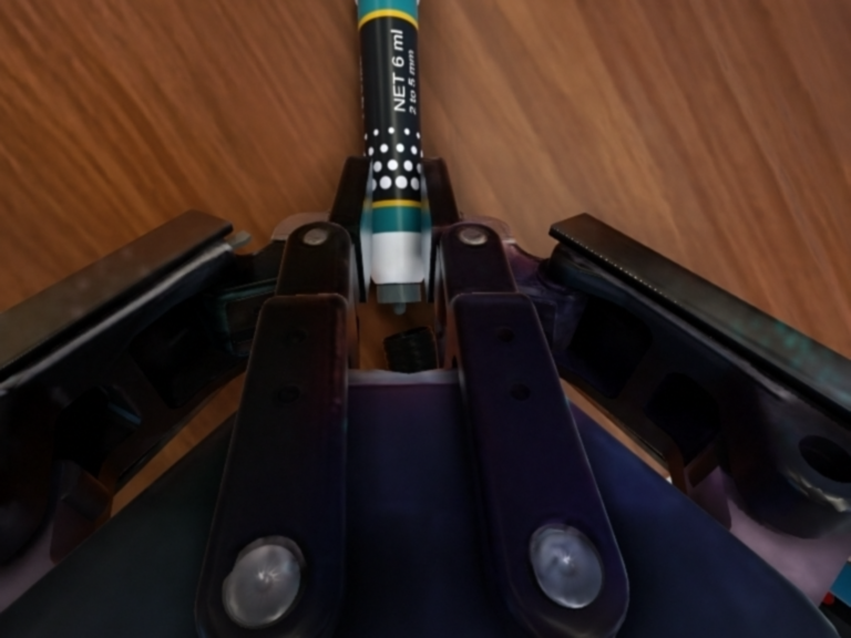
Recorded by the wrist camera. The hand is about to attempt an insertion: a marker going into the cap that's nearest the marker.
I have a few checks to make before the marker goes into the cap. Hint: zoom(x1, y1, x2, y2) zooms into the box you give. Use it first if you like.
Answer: zoom(250, 170, 470, 390)
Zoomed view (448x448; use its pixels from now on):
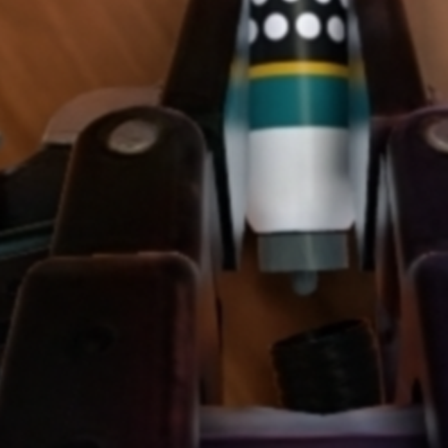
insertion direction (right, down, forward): [0.27, 0.96, 0.10]
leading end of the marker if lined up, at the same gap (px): (306, 294)
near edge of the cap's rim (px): (319, 339)
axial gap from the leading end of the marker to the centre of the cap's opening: 6.0 mm
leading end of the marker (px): (304, 294)
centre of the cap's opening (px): (317, 333)
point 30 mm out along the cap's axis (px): (259, 132)
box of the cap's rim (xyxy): [271, 319, 364, 348]
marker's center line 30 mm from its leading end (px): (296, 85)
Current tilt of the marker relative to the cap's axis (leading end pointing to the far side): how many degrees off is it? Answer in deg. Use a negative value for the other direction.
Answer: -1
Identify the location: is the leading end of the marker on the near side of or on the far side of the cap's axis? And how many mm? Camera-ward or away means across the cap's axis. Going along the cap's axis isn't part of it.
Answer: Unclear from this view: somewhere between 4.0 mm to the near side and 8.0 mm to the far side. A closer look or another angle would help.
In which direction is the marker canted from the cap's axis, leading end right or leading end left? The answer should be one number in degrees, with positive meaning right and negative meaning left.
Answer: -14
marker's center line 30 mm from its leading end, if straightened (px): (245, 91)
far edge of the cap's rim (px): (316, 328)
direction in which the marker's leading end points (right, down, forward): [0.04, 1.00, 0.07]
